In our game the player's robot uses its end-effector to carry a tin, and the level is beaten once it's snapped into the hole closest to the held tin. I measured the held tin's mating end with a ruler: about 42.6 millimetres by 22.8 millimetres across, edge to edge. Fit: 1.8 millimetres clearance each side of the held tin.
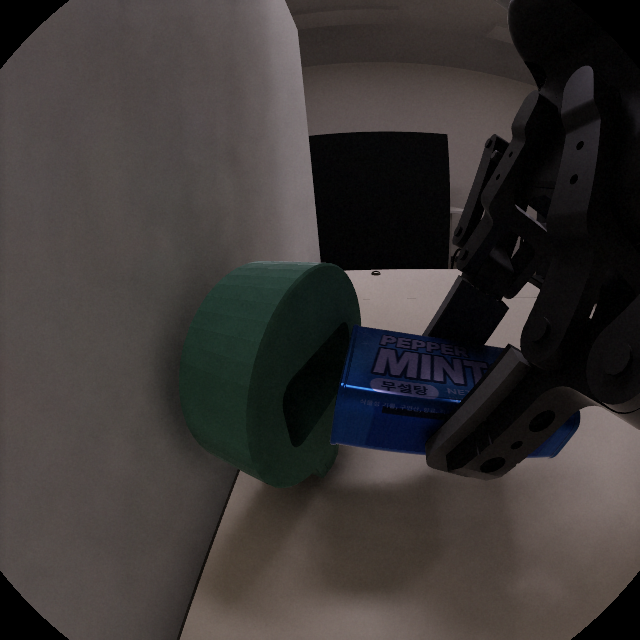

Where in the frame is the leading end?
(343, 378)

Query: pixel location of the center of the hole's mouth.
(323, 380)

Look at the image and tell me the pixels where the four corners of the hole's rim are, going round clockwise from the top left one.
(348, 315), (350, 372), (294, 455), (279, 392)

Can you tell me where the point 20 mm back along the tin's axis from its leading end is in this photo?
(404, 388)

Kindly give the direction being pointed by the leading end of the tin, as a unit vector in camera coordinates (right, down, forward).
[-0.98, -0.15, 0.16]

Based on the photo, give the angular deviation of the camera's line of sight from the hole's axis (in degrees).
67 degrees

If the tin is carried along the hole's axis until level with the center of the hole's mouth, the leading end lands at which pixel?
(323, 374)

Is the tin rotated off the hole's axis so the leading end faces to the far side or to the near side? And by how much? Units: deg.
near side, 17 degrees

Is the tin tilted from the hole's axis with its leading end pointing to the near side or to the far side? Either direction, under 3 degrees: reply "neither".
near side

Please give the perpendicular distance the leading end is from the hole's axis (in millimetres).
2 mm
